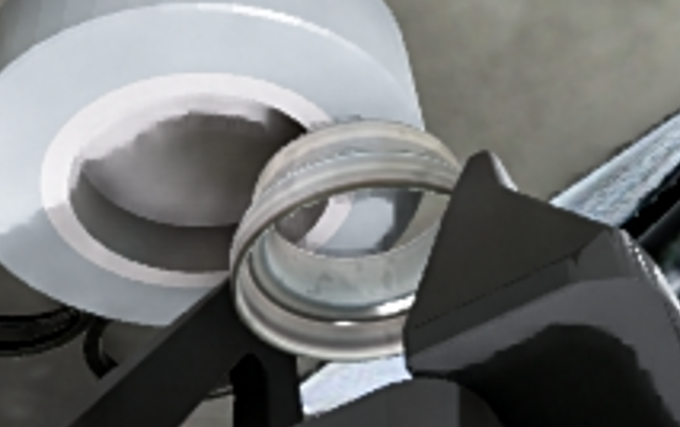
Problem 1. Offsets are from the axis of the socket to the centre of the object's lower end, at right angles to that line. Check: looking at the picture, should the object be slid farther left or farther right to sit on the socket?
Farther left
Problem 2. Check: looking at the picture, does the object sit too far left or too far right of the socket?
Too far right
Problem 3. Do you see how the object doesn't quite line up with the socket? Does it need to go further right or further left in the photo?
It needs to go further left.
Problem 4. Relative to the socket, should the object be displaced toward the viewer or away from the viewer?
Toward the viewer
